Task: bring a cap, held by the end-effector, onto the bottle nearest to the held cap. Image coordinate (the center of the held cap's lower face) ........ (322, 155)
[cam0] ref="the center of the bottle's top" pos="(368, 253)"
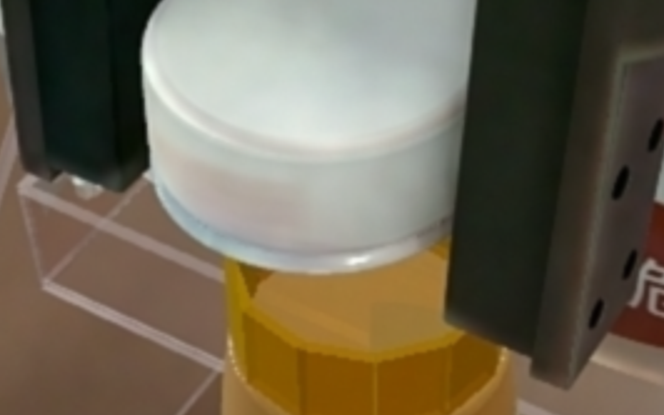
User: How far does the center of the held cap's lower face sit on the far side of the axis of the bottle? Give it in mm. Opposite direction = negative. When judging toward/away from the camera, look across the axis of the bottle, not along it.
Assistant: 7
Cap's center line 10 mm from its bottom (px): (321, 85)
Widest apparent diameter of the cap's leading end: 344 px
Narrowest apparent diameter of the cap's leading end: 227 px
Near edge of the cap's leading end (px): (321, 277)
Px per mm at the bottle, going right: 8.8
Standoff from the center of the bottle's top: 8 mm
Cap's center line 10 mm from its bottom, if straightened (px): (321, 86)
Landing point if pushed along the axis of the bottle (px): (323, 209)
